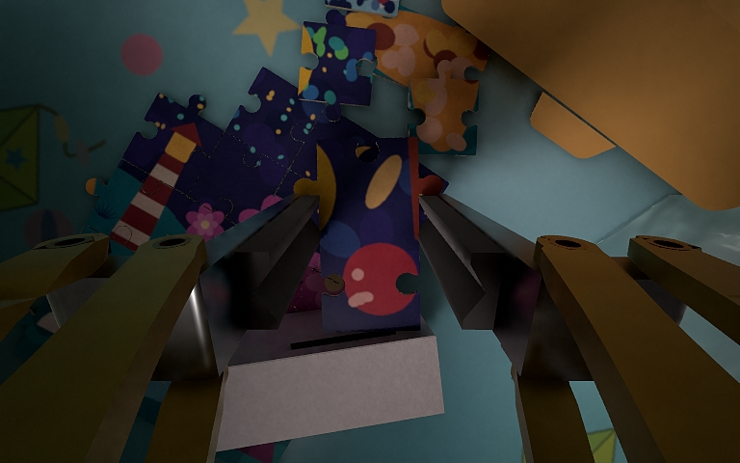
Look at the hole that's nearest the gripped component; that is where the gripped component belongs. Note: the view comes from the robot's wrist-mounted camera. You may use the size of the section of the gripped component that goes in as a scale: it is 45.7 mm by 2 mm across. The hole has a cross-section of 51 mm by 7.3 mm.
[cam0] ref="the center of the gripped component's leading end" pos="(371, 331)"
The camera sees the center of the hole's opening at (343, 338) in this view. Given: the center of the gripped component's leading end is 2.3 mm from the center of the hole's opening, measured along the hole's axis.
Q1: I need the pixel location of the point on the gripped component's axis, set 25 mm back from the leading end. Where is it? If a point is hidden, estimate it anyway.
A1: (370, 277)
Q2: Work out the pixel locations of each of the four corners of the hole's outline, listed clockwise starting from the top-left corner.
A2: (290, 343), (395, 327), (398, 334), (286, 350)
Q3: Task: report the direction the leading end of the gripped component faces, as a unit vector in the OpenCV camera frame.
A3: [0.02, 1.00, 0.04]
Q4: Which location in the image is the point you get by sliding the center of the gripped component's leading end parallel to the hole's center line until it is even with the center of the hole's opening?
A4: (372, 335)
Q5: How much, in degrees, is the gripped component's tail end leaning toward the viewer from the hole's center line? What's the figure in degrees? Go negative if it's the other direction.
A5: 0
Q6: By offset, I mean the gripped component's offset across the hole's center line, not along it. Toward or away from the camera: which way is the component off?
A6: Toward the camera
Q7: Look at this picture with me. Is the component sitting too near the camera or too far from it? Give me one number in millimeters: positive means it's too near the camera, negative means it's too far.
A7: +1.8 mm
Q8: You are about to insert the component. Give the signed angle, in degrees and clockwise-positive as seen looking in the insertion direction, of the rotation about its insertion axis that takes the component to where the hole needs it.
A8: -4°
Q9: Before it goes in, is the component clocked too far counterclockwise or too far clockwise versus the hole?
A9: clockwise
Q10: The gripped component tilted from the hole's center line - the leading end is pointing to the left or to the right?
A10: left
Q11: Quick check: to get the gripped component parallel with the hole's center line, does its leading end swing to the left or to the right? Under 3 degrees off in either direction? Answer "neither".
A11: right
